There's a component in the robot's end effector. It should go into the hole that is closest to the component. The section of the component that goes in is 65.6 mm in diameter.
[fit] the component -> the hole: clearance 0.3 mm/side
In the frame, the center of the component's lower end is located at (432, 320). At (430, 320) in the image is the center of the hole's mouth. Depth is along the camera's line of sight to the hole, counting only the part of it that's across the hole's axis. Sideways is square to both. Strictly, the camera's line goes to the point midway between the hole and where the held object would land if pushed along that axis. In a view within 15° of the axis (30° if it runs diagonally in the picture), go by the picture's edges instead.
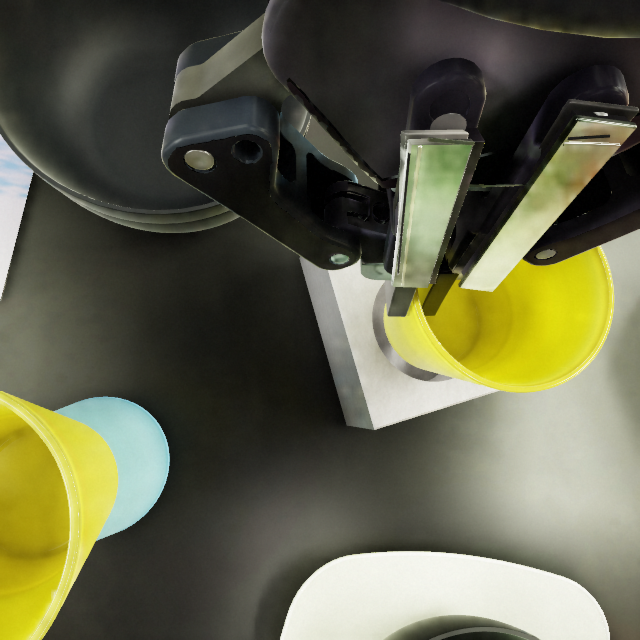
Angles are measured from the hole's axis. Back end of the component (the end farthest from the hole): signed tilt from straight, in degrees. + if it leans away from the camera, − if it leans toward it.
-3.3°
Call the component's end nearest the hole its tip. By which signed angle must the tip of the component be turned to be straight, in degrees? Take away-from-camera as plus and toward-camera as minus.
-3.3°
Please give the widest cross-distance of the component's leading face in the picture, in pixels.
101
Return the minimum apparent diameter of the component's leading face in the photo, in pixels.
94
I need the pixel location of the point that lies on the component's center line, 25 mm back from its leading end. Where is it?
(450, 312)
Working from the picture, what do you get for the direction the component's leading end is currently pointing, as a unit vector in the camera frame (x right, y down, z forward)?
[-0.12, 0.17, 0.98]
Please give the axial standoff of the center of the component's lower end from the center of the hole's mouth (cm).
0.2
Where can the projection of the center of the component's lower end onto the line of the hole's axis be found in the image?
(432, 320)
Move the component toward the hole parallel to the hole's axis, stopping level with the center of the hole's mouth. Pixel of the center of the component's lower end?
(430, 321)
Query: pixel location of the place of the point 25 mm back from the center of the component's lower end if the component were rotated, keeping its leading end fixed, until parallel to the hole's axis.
(453, 310)
